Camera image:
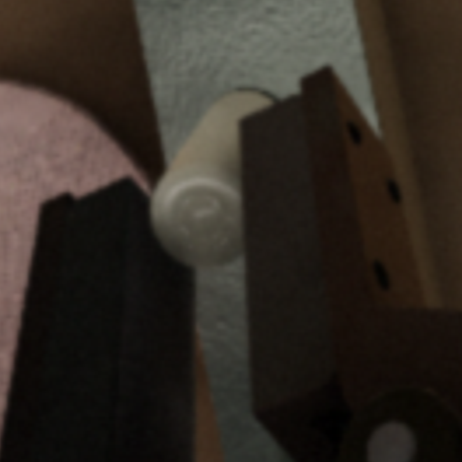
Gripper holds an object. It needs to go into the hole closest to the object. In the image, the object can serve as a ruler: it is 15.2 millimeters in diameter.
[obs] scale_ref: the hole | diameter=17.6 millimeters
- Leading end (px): (246, 133)
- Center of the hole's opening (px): (250, 136)
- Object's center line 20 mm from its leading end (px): (225, 172)
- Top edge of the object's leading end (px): (246, 89)
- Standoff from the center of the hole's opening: 8.8 mm
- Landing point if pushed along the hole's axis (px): (257, 120)

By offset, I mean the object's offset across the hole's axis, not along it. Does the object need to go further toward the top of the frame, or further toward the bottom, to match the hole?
Further toward the bottom

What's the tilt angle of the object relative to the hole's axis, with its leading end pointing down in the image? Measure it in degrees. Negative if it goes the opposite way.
-1

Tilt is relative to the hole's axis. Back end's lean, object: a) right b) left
a

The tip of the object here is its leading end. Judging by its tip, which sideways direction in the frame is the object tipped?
Left

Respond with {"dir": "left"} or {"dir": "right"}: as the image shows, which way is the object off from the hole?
{"dir": "right"}

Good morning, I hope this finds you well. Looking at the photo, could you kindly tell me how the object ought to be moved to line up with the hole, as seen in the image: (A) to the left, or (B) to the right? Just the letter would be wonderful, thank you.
A
